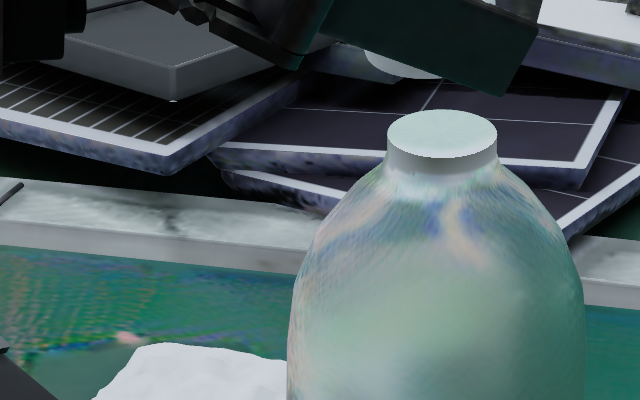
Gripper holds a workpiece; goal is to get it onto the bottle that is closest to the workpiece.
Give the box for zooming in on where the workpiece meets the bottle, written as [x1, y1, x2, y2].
[350, 0, 560, 210]
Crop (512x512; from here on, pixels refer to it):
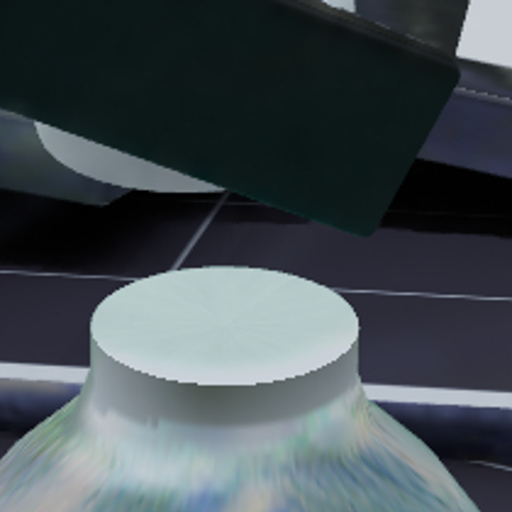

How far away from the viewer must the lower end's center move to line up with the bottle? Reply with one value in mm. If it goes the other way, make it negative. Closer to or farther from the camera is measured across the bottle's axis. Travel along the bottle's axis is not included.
2.0

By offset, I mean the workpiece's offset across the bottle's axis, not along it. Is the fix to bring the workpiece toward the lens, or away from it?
Away from the lens, 2.0 mm.

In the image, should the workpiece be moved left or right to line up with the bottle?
Right

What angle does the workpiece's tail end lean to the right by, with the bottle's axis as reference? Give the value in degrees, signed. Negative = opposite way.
-2.0

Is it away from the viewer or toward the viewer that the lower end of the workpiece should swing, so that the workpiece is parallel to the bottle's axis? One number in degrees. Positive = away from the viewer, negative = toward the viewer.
-2.1

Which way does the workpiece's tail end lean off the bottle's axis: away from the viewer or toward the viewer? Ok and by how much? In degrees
Toward, 2.1°
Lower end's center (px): (196, 119)
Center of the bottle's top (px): (224, 325)
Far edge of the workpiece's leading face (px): (197, 49)
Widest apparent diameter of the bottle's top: 267 px
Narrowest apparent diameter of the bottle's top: 118 px
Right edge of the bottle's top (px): (359, 325)
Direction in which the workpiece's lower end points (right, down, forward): [0.05, 0.87, 0.50]
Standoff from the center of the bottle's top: 26.1 mm
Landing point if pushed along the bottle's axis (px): (196, 333)
